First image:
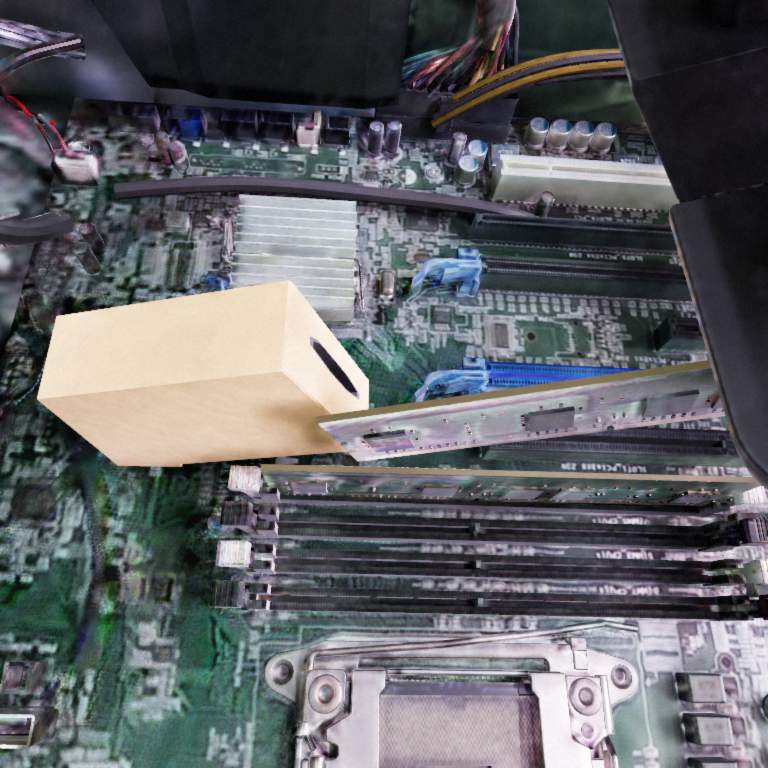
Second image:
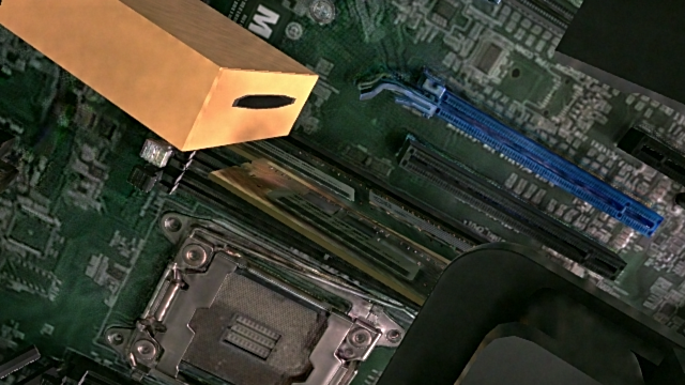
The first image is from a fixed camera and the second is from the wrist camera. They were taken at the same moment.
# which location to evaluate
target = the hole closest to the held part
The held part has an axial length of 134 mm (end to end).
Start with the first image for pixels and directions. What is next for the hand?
Swing the held part's back end 3° down in the image and 3° towards the camera, pivoting on its leading end. Shift the held part 16.6 mm up in the image and 8.9 mm away from the camera. Then slide it straight in.

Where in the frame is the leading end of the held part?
(338,441)

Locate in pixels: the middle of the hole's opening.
(337,371)

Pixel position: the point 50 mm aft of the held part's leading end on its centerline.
(561,411)

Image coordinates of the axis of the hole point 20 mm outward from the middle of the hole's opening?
(416,362)

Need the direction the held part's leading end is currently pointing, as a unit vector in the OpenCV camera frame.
[-0.97, 0.15, 0.20]

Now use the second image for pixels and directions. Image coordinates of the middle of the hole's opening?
(267,101)

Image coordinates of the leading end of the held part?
(238,166)

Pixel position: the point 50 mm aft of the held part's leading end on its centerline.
(401,262)

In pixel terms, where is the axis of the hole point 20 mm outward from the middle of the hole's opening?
(329,142)

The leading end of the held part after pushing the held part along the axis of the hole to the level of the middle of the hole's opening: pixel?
(232,162)

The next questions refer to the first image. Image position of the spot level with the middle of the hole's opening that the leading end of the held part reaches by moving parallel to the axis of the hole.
(331,442)
